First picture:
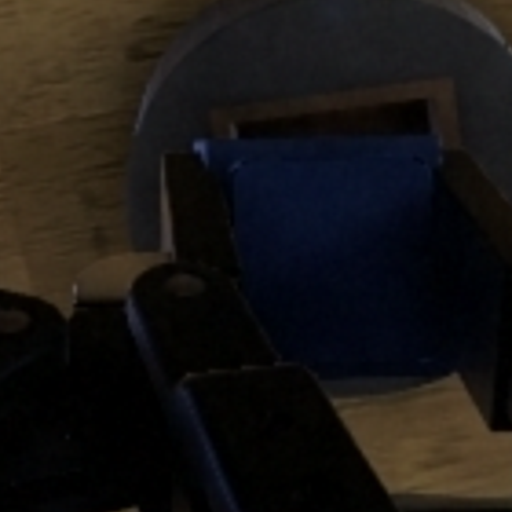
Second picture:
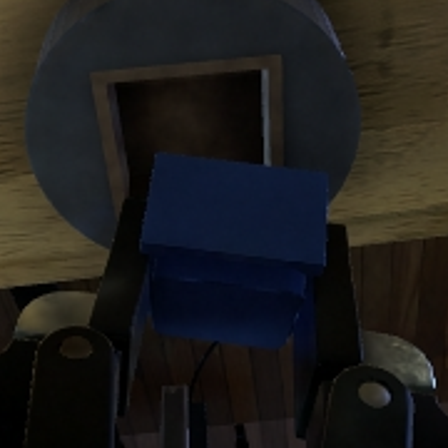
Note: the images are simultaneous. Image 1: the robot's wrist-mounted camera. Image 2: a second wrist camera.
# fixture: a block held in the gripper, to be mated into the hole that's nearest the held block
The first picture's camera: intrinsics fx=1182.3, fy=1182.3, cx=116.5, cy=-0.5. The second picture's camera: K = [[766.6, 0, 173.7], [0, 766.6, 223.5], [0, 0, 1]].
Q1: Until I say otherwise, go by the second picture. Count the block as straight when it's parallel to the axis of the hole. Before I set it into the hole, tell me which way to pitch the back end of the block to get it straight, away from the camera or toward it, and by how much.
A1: Toward the camera by 20°
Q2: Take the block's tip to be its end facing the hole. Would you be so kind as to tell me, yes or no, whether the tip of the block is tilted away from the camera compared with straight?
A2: No
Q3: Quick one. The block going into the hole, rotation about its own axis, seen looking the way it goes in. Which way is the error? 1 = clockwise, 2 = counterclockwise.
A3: 1
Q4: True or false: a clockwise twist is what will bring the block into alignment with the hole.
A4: False
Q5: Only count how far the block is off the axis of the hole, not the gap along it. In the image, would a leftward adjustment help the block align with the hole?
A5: Yes
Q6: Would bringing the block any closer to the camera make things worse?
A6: No
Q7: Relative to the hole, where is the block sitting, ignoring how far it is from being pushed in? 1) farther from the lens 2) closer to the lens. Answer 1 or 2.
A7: 1
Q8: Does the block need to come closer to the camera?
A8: Yes.
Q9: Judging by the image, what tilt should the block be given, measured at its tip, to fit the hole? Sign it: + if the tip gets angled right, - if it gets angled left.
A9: -11°
